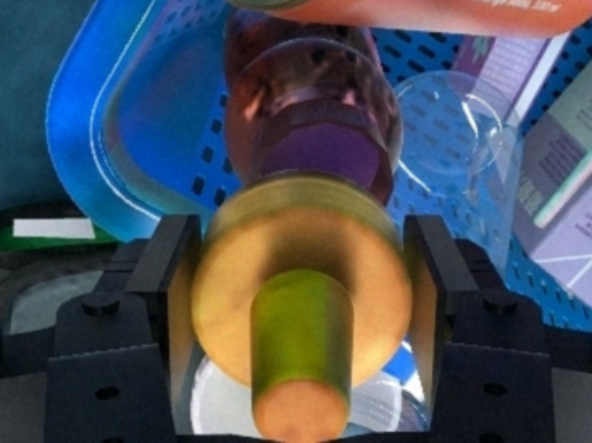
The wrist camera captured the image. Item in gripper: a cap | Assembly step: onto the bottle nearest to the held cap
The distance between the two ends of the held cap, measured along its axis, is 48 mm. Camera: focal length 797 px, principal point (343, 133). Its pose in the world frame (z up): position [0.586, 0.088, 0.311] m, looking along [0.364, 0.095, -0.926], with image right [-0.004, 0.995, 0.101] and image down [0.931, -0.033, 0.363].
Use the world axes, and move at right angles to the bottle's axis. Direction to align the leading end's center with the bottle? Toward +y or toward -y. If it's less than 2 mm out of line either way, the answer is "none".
+y
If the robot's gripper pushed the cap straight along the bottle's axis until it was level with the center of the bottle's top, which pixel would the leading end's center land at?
(294, 186)
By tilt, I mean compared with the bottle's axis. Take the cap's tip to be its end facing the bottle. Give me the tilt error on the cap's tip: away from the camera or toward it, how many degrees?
Away from the camera, 2°
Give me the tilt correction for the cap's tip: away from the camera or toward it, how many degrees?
Toward the camera, 2°
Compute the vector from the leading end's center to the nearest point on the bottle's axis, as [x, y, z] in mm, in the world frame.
[0.0, 6.9, 0.0]
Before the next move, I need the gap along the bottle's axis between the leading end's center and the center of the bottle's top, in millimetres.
34.9
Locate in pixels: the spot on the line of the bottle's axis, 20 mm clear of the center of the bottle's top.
(329, 223)
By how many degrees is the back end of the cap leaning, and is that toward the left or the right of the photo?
3°, toward the left.
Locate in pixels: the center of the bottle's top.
(322, 184)
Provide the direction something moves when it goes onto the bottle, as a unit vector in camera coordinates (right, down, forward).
[-0.10, -0.36, 0.93]
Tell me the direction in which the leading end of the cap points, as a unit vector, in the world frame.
[0.02, 0.06, -1.00]
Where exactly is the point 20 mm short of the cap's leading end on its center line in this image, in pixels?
(302, 312)
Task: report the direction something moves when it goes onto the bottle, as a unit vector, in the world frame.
[0.00, 0.00, -1.00]
